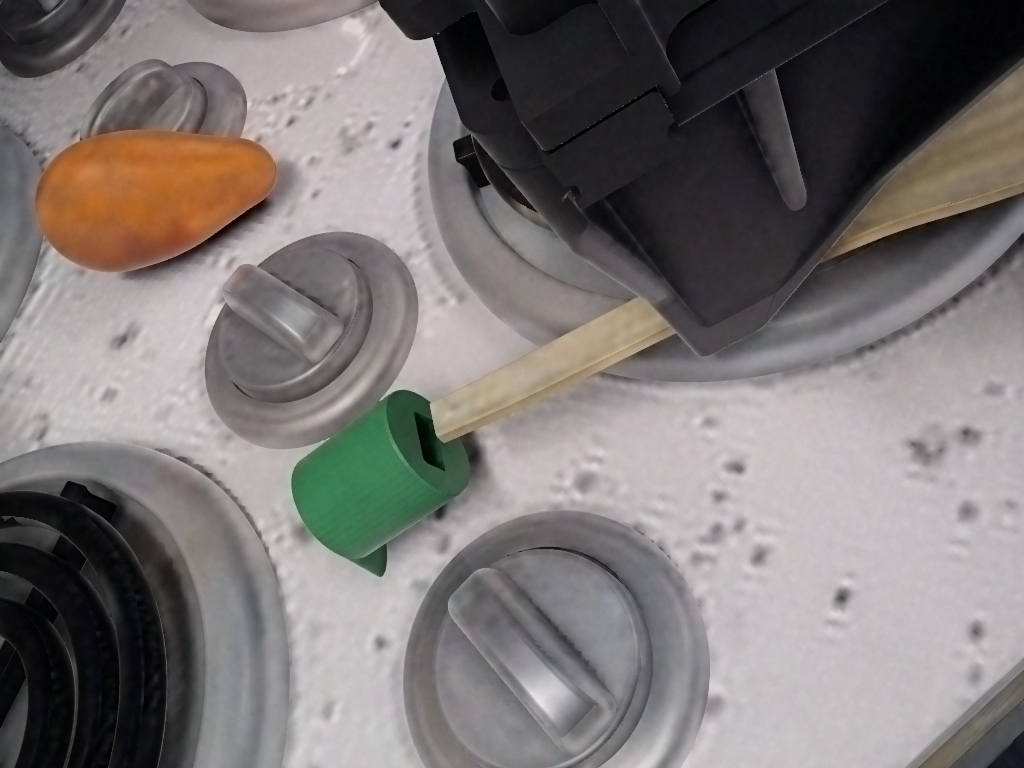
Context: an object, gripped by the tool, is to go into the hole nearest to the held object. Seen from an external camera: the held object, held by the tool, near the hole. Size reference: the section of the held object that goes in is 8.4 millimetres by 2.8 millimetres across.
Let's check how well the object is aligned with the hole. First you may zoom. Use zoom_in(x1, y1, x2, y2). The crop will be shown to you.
zoom_in(380, 330, 620, 570)
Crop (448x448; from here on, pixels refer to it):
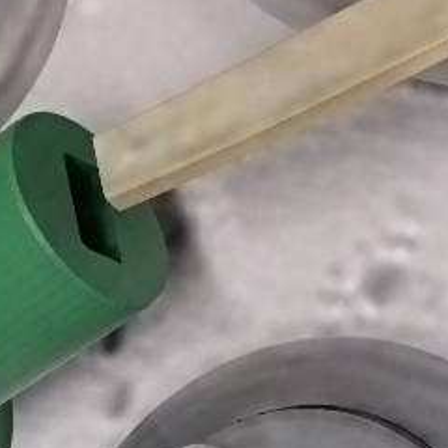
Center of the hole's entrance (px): (92, 206)
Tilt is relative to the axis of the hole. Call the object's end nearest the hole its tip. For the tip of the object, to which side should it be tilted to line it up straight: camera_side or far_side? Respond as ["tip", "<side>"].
["tip", "far_side"]
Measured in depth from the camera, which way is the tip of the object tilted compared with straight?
Toward the camera
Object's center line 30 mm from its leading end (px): (392, 30)
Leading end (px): (105, 173)
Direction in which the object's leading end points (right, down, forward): [-0.87, 0.43, 0.23]
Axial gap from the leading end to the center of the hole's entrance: 4.1 mm
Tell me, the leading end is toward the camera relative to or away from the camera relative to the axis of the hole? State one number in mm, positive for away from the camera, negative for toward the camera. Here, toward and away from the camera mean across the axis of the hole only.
-1.8
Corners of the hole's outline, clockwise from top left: (62, 150), (102, 170), (122, 264), (81, 245)
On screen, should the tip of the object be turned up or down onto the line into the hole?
down
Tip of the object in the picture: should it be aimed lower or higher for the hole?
lower
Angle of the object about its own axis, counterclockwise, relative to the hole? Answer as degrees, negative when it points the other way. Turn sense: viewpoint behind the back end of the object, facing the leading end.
-2
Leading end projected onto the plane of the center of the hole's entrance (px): (73, 195)
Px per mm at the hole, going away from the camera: 5.0
